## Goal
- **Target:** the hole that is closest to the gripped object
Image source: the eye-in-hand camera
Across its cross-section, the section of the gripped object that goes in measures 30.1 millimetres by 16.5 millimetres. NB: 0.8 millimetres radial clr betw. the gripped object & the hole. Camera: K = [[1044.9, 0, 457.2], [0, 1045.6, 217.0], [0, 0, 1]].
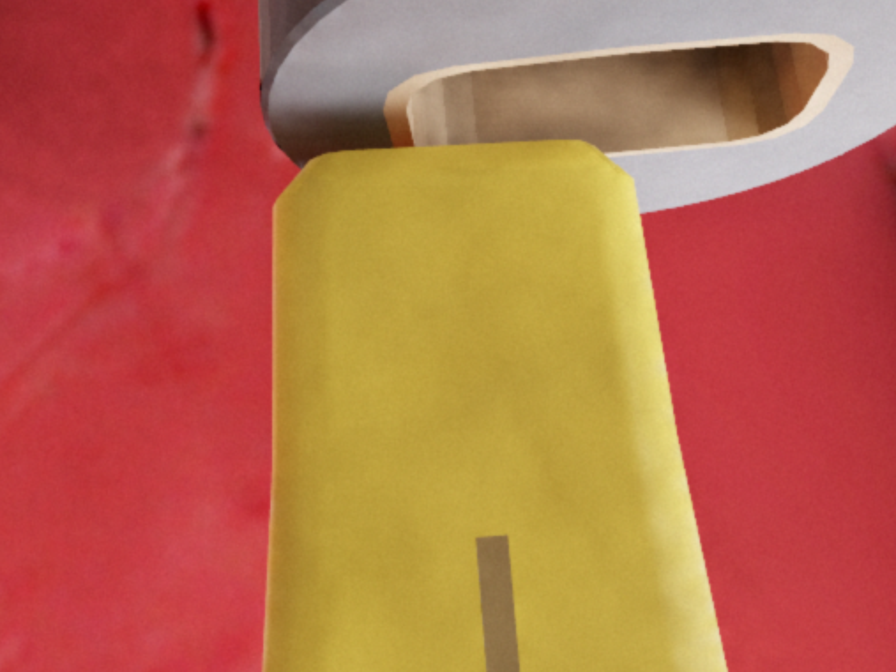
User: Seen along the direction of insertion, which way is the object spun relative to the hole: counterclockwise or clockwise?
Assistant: It's spun clockwise.

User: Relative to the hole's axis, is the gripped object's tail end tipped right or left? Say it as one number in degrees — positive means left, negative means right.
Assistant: 1

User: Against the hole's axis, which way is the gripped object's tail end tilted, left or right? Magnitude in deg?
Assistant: Left, 1°

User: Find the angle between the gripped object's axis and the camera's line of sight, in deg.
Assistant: 71°

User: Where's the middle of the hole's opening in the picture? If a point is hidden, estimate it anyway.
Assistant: (612, 109)

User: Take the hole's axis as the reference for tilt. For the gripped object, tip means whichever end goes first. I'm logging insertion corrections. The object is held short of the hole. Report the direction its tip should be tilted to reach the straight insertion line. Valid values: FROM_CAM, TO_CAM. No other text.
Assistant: FROM_CAM

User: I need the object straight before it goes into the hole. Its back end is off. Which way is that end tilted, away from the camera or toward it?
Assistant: Away from the camera.

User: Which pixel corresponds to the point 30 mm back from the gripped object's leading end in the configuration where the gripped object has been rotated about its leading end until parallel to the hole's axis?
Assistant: (485, 573)

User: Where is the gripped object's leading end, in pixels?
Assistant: (451, 167)

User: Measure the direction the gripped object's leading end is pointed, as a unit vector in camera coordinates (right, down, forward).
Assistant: [-0.07, -0.95, 0.29]

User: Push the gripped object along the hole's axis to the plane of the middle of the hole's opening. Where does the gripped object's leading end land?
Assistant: (448, 127)

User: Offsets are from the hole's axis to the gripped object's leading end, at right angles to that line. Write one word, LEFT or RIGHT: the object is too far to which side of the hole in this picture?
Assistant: LEFT

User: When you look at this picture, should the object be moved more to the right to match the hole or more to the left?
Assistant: right

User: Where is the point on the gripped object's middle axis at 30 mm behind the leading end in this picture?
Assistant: (482, 573)

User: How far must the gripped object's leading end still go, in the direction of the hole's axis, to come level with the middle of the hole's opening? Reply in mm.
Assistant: 3.4 mm
